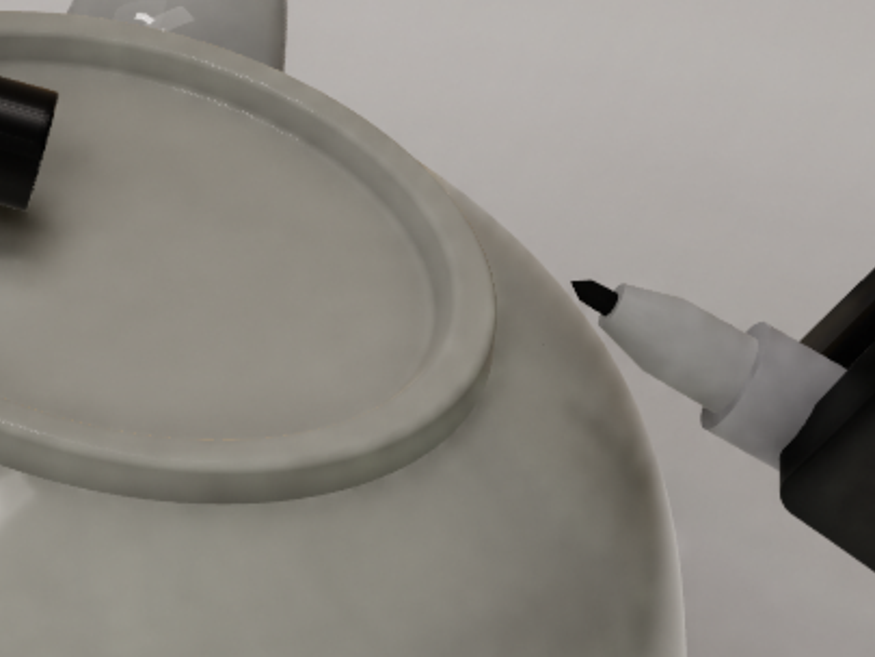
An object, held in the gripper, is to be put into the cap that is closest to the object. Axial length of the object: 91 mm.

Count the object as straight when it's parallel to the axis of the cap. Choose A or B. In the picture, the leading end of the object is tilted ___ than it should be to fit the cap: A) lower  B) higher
B
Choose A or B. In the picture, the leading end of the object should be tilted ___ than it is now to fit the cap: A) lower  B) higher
A
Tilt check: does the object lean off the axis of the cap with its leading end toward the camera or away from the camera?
toward
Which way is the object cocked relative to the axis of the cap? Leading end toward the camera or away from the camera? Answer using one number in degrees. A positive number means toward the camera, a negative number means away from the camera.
13
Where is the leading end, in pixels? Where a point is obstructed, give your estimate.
(570, 281)
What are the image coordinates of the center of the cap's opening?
(43, 152)
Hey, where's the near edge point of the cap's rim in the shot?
(42, 152)
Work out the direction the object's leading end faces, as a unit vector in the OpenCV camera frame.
[-0.85, -0.49, -0.19]
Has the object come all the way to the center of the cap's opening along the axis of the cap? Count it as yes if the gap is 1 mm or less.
no
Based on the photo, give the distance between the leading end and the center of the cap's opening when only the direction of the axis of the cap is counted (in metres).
0.044 m
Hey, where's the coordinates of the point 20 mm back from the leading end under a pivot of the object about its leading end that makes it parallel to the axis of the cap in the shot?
(807, 345)
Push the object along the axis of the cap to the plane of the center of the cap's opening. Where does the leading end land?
(47, 139)
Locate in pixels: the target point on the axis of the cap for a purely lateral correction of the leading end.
(567, 294)
